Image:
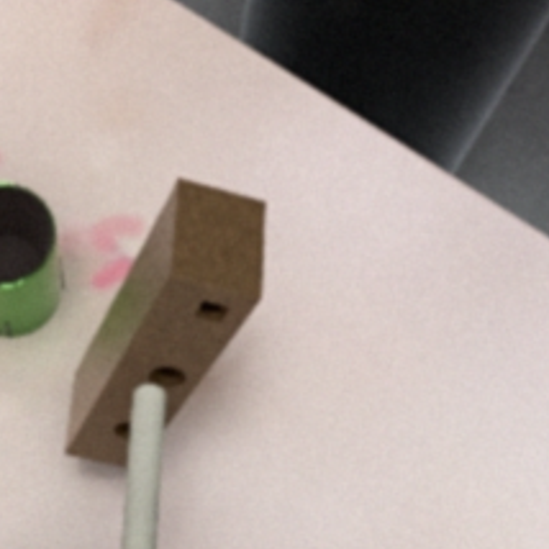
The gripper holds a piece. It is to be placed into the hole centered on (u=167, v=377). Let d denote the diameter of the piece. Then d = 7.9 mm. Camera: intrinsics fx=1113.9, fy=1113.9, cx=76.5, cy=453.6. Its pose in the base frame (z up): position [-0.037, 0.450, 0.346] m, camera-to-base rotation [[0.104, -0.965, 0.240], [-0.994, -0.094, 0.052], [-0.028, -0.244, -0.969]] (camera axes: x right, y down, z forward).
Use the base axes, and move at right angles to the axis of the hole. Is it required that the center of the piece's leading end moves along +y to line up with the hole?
No
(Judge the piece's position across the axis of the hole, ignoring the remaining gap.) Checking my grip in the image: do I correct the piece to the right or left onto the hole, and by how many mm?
Right, 4.1 mm
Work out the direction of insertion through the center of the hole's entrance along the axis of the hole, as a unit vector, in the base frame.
[0.97, 0.00, -0.24]
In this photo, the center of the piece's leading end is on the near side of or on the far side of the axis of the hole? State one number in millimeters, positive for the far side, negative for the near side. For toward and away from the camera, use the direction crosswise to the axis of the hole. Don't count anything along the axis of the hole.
-12.2
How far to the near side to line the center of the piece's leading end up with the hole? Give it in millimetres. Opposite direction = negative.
-12.2
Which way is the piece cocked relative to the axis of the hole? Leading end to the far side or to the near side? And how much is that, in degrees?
Far side, 5 degrees
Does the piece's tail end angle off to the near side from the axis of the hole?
Yes
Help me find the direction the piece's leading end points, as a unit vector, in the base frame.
[0.94, 0.01, -0.33]
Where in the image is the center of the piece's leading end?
[149, 393]
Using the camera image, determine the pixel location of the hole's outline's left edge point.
[148, 375]
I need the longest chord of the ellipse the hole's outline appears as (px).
37 px
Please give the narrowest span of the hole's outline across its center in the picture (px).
20 px
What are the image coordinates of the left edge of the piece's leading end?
[133, 392]
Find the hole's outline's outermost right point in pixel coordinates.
[186, 378]
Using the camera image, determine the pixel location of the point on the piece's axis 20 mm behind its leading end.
[144, 461]
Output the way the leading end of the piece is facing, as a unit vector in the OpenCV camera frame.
[0.09, -0.83, 0.54]
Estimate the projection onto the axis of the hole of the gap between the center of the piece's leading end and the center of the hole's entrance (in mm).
12.7 mm
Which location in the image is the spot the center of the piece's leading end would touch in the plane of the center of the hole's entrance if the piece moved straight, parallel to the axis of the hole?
[153, 350]
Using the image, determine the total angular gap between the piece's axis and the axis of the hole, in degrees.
5 degrees
